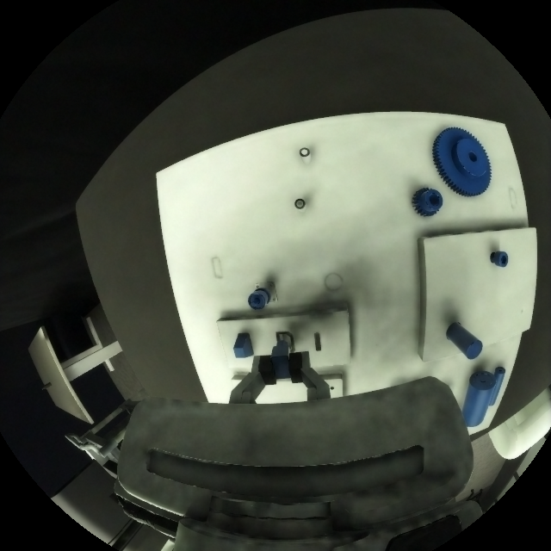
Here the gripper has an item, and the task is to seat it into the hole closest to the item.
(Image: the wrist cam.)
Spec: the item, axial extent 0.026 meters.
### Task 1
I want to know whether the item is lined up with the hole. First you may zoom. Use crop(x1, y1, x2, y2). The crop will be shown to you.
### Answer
crop(230, 280, 330, 380)
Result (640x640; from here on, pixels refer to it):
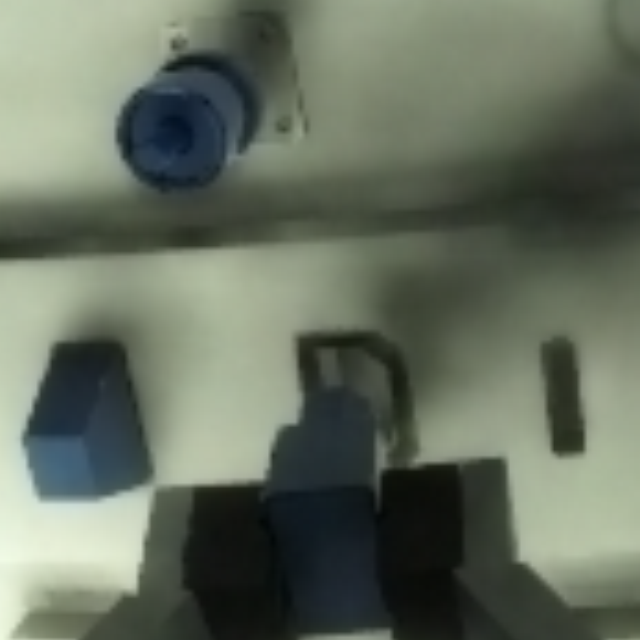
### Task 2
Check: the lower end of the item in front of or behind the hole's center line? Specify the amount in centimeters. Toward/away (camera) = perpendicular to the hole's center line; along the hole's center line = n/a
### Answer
0.0 cm
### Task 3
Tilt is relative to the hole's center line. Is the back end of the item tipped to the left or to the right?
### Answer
right
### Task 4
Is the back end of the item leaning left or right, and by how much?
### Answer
Right, 9°
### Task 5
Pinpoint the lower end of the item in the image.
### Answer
(347, 445)
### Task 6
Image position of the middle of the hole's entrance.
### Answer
(359, 407)
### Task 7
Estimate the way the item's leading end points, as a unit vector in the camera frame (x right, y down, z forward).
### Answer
[0.10, -0.24, 0.97]
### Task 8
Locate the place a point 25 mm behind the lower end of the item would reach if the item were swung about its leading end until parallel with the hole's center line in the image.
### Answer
(302, 551)
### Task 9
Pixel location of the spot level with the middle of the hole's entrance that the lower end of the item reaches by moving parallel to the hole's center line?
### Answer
(363, 407)
